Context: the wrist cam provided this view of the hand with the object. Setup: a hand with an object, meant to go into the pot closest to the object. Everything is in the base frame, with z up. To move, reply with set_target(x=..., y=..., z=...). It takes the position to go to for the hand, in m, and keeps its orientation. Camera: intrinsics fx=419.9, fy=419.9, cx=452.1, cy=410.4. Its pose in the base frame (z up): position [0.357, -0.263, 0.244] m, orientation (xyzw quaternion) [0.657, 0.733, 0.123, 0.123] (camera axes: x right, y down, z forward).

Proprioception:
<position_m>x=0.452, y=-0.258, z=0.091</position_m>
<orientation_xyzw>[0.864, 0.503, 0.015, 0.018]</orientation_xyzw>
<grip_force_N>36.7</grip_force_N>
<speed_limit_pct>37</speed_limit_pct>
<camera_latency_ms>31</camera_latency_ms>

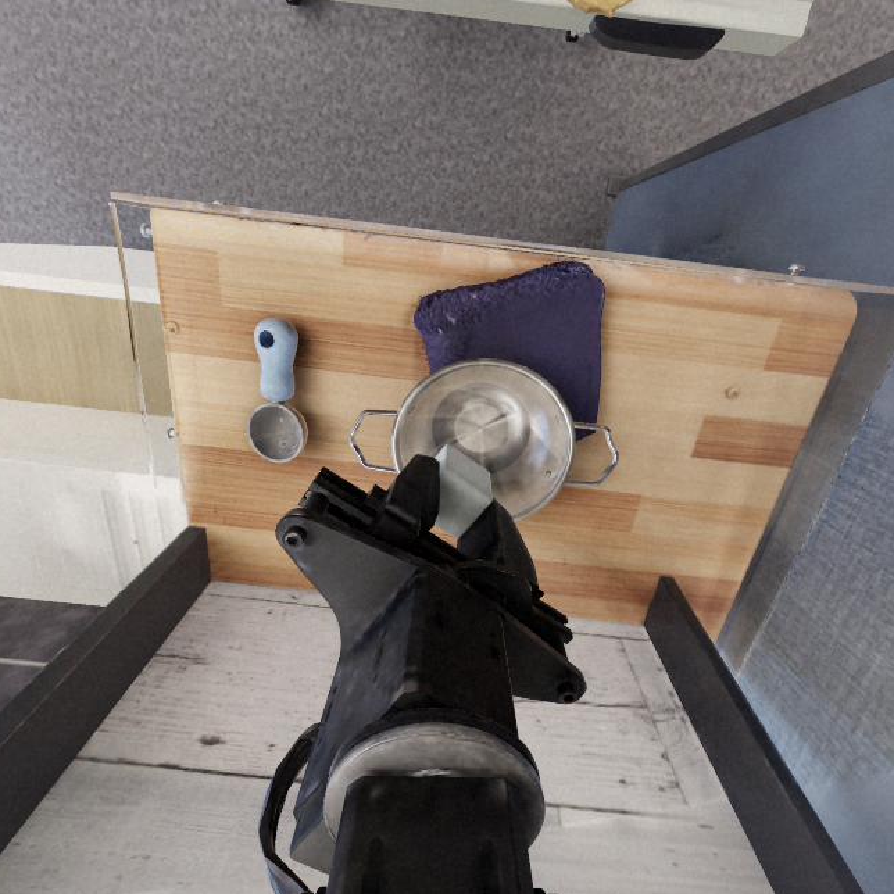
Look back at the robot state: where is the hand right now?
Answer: x=0.452, y=-0.258, z=0.091
